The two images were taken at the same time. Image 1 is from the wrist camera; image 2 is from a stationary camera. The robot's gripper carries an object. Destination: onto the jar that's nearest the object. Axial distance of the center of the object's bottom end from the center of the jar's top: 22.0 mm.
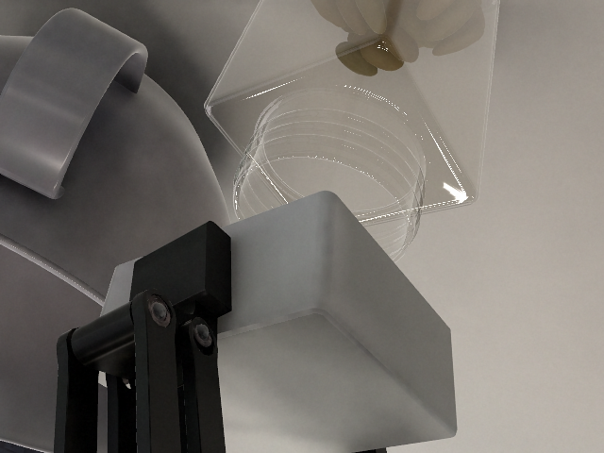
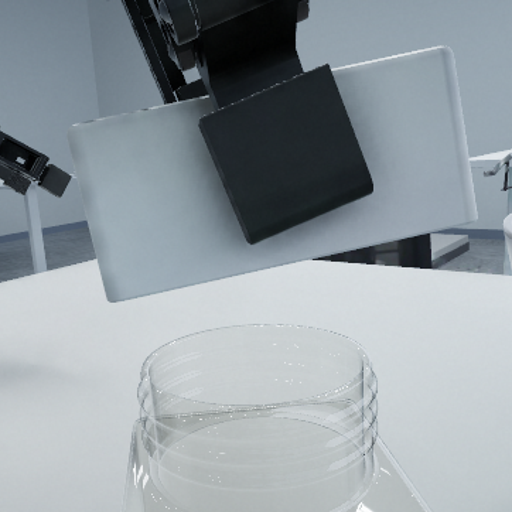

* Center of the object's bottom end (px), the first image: (287,300)
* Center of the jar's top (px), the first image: (320,221)
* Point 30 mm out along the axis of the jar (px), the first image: (288,324)
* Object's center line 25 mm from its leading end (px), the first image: (275,402)
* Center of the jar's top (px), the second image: (254,358)
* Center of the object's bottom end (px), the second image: (268,247)
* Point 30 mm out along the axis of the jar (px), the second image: (246,208)
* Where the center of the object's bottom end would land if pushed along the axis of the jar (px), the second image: (273,353)
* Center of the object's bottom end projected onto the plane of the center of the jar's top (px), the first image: (310,228)
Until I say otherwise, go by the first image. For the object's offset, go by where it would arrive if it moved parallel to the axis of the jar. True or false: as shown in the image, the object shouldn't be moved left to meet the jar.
True
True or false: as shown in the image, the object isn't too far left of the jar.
False
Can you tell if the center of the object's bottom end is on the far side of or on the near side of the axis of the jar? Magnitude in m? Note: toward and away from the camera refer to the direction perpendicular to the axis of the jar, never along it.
Far side, 0.0040 m
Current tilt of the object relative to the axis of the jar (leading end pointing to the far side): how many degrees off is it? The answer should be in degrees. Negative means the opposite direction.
2
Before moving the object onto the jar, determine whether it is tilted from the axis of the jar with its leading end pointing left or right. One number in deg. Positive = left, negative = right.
9
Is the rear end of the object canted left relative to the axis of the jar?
No
